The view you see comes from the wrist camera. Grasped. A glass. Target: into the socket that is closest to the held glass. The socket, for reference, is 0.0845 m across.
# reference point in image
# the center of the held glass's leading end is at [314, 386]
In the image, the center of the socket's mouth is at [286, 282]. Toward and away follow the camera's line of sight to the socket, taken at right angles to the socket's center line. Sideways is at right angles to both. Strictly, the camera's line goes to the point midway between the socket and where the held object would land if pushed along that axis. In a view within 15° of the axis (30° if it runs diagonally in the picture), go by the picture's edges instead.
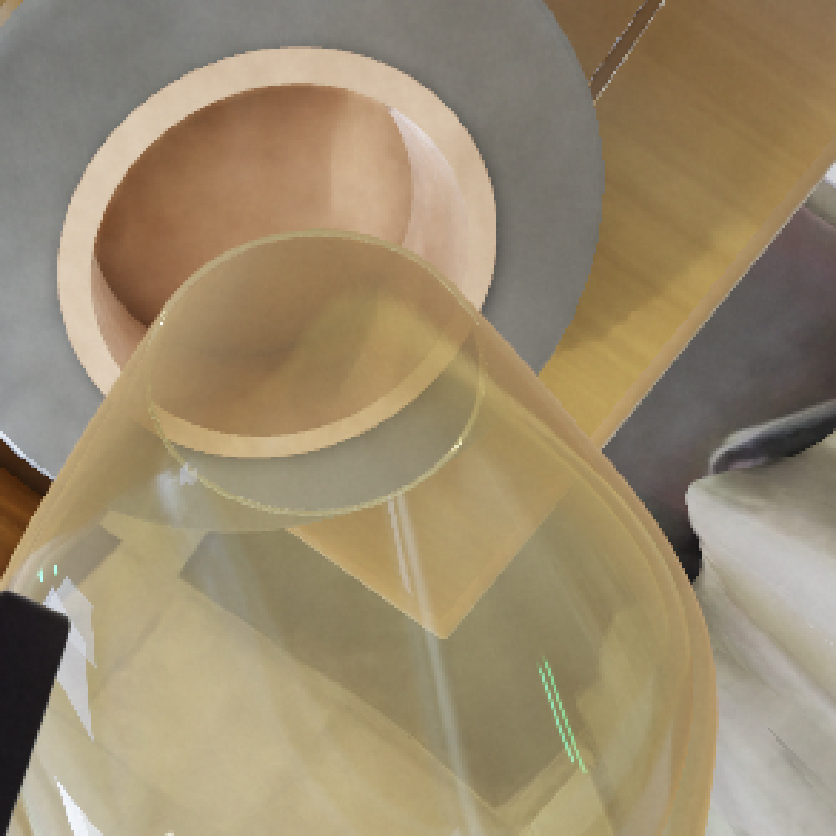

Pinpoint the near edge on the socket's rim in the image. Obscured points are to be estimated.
[206, 105]
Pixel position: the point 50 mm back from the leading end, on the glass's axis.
[326, 571]
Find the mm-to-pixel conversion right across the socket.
4.5
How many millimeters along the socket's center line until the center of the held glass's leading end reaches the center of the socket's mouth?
25.4 mm
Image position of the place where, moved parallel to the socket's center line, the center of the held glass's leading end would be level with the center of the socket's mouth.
[287, 325]
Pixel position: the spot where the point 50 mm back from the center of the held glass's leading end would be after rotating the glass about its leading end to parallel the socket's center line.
[393, 567]
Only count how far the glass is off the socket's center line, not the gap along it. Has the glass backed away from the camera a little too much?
Yes
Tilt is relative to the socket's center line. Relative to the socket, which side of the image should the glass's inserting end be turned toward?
Left
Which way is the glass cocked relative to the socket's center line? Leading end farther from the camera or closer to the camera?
farther
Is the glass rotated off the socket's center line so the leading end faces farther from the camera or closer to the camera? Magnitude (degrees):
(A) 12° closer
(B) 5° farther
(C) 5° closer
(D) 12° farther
B
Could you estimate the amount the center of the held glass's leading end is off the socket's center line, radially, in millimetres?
11.1 mm
